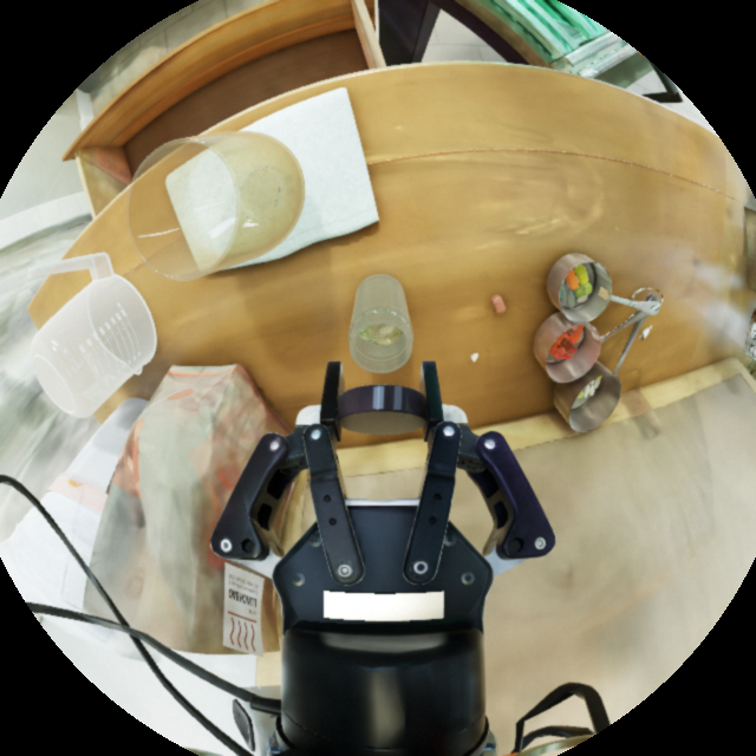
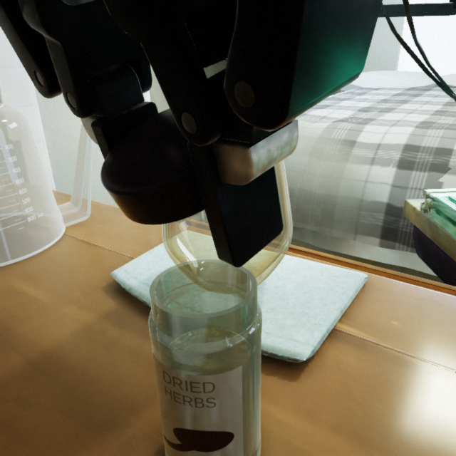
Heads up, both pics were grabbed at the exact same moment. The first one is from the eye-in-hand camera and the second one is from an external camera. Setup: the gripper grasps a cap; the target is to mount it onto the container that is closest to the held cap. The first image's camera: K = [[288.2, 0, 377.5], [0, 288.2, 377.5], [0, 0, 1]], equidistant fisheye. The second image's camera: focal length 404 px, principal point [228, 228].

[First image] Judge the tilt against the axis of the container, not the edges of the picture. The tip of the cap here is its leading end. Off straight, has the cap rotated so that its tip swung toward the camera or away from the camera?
Toward the camera
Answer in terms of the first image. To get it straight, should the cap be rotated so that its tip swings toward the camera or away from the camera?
Away from the camera
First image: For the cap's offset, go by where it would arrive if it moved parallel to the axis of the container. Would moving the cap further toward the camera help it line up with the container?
Yes
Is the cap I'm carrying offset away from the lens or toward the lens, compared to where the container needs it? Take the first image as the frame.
It's offset away from the lens.
